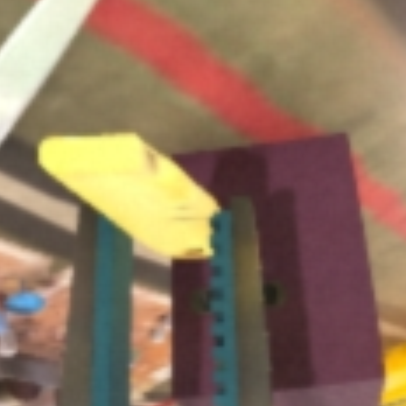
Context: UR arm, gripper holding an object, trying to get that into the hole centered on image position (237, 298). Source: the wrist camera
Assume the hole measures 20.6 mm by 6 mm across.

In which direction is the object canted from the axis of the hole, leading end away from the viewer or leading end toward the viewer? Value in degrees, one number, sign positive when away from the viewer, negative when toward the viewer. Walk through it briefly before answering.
Leading end at x=203, y=249
50 mm back along its center line: x=159, y=209
If it were straight, that would be at x=155, y=134
The difference has a component of 64.6 px toward the viewer
At about 4.6 px/mm, that's 64.6 / 4.6 = 14.0 mm
Its tail end leans asin(14.0 / 50) = 16° that way, so its leading end points away from the viewer
Answer: 16
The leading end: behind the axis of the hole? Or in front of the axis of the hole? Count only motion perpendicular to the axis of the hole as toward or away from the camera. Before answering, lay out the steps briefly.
Leading end at x=203, y=249, hole at x=237, y=298
Gap along the axis ≈ 19.9 mm
Pushed straight in, it lands at x=216, y=280
Its miss has a component of 24.5 px away from the viewer
Scale that way ≈ 3.43 px/mm
Offset = 24.5 / 3.43 = 7.1 mm
Answer: Behind
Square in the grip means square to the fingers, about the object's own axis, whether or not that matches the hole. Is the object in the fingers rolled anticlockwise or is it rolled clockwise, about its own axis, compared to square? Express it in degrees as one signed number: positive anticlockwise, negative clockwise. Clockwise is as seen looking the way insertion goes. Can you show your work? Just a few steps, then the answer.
Across its leading end, its midline runs from x=183, y=250 to x=222, y=247
Square in the fingers, that would run from x=183, y=250 to x=222, y=248
So it's rolled about 1° anticlockwise
Answer: 1
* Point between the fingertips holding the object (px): x=171, y=222
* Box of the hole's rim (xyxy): [198, 283, 278, 311]
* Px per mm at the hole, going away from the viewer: 3.5
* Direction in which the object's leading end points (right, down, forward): [0.15, 0.44, 0.88]
